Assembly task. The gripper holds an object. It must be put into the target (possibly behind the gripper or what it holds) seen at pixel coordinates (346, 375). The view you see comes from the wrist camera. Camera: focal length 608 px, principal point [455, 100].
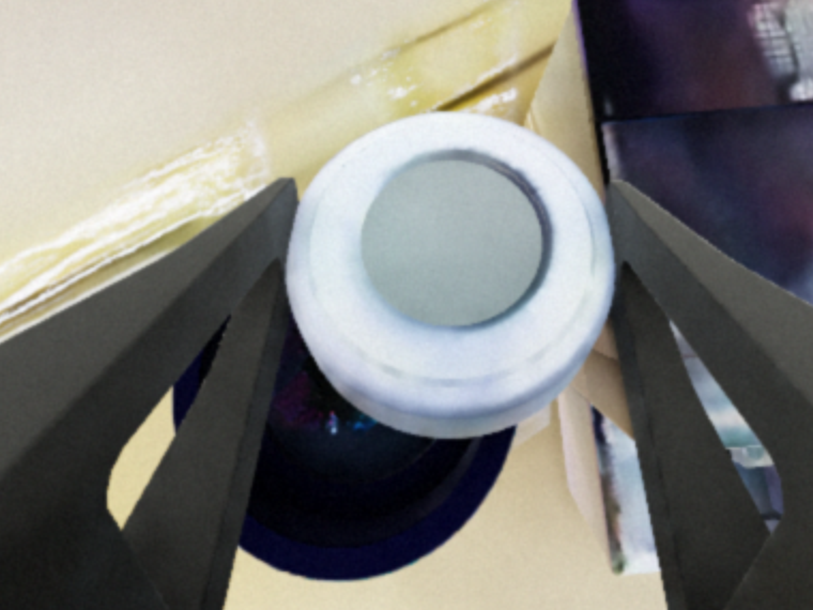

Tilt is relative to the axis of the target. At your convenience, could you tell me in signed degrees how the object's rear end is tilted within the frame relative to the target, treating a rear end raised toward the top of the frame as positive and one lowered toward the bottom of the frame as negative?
+23°
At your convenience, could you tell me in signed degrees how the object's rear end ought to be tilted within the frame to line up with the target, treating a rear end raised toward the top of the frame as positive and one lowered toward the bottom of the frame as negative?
-23°
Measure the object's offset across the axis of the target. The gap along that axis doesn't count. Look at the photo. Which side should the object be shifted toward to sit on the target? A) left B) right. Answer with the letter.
A
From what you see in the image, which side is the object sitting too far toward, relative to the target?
The right
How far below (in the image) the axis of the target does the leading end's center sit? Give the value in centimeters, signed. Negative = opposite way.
-2.13
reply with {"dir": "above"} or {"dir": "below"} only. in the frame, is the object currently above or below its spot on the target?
{"dir": "above"}
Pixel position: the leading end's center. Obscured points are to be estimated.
[450, 269]
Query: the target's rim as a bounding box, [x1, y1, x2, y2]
[198, 227, 492, 547]
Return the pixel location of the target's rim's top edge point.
[353, 226]
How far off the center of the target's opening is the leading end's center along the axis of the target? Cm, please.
Can't tell exactly when looking along the axis: about 0.30 to 1.90 cm. A side view would settle it.
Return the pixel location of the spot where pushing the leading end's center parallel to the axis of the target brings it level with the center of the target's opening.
[451, 271]
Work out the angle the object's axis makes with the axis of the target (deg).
23 deg
